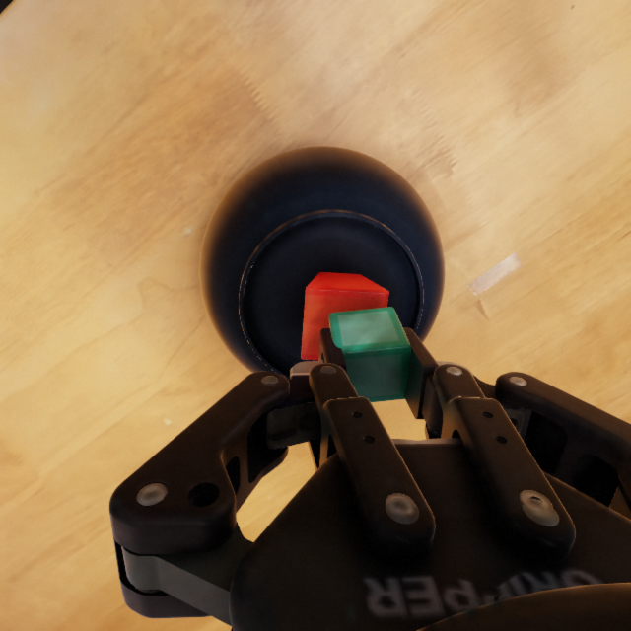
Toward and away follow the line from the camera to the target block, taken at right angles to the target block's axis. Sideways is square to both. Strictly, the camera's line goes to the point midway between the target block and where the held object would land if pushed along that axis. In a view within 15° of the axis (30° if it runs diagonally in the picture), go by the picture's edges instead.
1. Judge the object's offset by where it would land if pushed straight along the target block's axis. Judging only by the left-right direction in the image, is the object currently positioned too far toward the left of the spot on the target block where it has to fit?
No

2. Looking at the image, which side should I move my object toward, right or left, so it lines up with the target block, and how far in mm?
Left, 6.2 mm

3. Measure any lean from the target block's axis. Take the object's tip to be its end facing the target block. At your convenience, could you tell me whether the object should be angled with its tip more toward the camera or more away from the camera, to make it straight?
Away

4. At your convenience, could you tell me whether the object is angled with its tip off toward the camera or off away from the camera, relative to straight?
Toward

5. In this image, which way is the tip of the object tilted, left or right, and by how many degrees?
Right, 5.0 degrees

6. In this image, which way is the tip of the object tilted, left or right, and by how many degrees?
Right, 5.0 degrees

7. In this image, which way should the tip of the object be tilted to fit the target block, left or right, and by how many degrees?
Left, 5.0 degrees

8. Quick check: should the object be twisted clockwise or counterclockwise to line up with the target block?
clockwise
